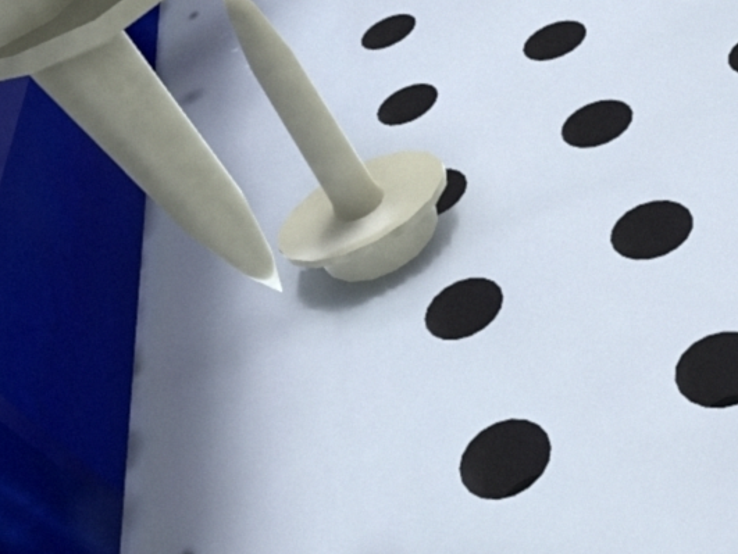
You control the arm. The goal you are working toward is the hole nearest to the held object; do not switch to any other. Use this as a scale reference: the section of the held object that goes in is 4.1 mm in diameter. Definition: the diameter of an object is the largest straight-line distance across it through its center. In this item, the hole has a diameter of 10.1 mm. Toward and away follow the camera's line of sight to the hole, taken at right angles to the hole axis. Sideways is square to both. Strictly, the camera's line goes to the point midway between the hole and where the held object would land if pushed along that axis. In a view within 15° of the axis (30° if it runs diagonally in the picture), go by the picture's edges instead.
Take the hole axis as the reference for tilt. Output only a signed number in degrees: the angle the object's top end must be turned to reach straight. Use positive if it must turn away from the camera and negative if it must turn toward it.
13
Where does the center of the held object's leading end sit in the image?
(282, 292)
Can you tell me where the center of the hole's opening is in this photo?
(504, 458)
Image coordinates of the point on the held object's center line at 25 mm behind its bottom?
(93, 71)
